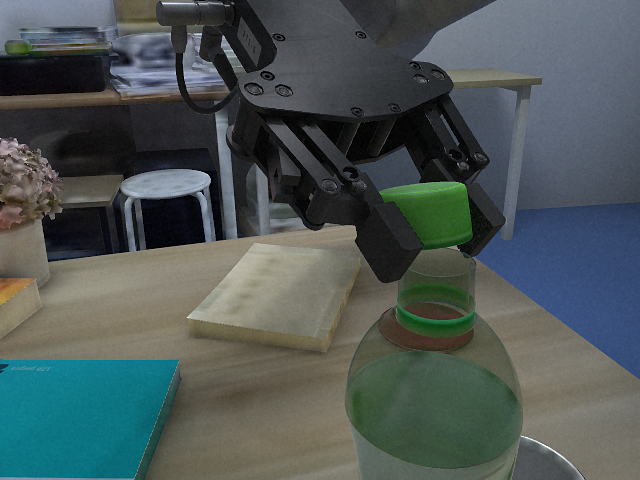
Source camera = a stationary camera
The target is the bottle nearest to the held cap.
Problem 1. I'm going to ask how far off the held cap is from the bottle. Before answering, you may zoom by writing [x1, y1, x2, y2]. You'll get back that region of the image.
[340, 150, 500, 310]
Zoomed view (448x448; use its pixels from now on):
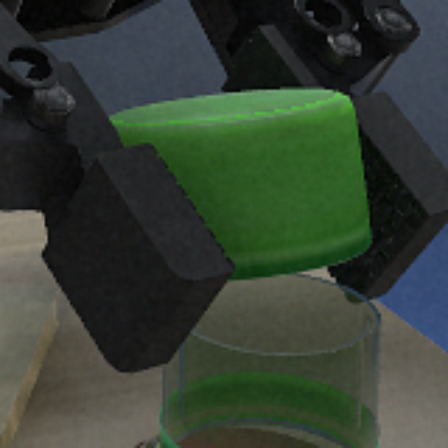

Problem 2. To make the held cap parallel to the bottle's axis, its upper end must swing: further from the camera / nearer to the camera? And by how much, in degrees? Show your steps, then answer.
If it were straight, the held cap would be seen about 68° from end-on
It's seen about 79° from end-on
Its upper end leans 79 - 68 = 11° further from the camera, so its bottom points nearer to the camera
Final answer: 11 degrees nearer

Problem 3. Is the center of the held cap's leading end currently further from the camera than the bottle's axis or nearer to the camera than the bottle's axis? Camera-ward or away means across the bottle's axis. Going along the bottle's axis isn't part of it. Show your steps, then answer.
Bottom at (240, 253), bottle at (272, 312)
Gap along the axis ≈ 5.7 mm
Pushed straight on, it lands at (237, 297)
Its miss has a component of 11.9 px further from the camera
Scale that way ≈ 3.46 px/mm
Offset = 11.9 / 3.46 = 3.4 mm
Final answer: further

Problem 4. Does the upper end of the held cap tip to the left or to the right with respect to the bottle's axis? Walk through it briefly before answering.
Bottom at (240, 253)
10 mm back along its center line: (232, 170)
If it were straight, that would be at (245, 174)
The difference has a component of 13.3 px to the left
At about 8.71 px/mm, that's 13.3 / 8.71 = 1.5 mm
Its upper end leans asin(1.5 / 10) = 9° that way, so its bottom points to the right
Final answer: left
